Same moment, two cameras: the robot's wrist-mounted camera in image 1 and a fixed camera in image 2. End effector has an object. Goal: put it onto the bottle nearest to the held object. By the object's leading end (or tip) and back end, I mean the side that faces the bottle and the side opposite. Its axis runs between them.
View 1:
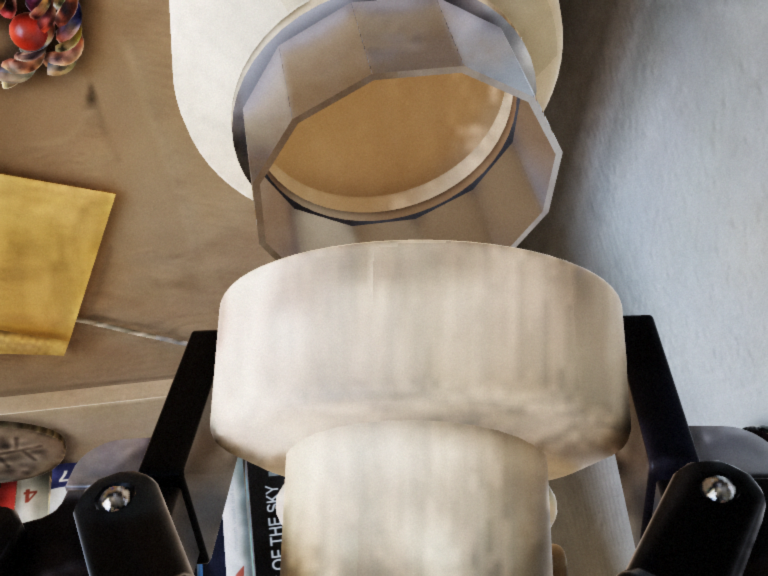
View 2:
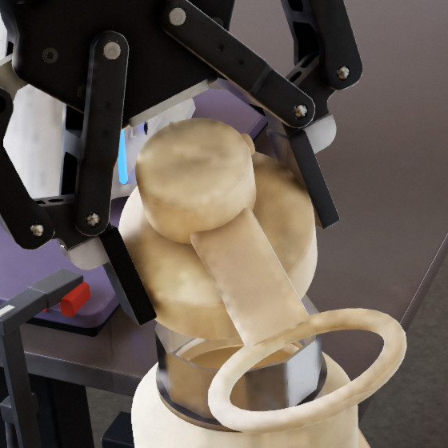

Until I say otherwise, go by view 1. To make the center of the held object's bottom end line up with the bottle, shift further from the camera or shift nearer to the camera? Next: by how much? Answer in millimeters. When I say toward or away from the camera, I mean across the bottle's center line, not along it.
0.9 mm further

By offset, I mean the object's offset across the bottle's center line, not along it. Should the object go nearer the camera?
No

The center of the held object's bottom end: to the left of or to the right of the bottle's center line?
Left

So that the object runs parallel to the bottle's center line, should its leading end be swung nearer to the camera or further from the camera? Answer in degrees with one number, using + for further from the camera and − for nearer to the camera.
19
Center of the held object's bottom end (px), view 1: (419, 315)
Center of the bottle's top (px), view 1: (408, 198)
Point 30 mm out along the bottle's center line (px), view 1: (442, 310)
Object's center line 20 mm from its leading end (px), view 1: (419, 426)
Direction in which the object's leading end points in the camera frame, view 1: [0.01, -0.94, 0.35]
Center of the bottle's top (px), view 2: (236, 322)
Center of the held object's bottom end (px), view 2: (221, 259)
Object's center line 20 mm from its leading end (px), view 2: (215, 228)
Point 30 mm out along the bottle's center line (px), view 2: (232, 257)
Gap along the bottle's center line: 30.3 mm
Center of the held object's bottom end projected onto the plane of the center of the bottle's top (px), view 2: (226, 325)
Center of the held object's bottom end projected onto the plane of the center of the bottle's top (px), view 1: (387, 201)
